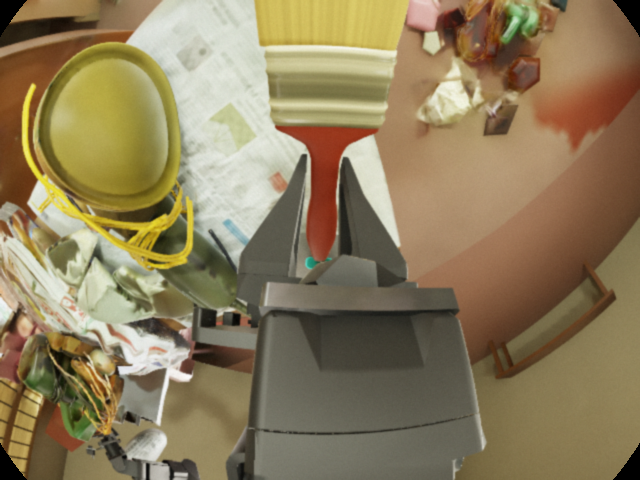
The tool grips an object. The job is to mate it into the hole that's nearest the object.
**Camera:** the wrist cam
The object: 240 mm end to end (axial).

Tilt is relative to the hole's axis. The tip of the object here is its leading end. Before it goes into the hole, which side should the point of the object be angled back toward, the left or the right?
It should be angled back toward the left.
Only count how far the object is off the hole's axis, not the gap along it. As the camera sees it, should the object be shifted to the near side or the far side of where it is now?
the near side
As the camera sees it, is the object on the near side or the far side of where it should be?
the far side
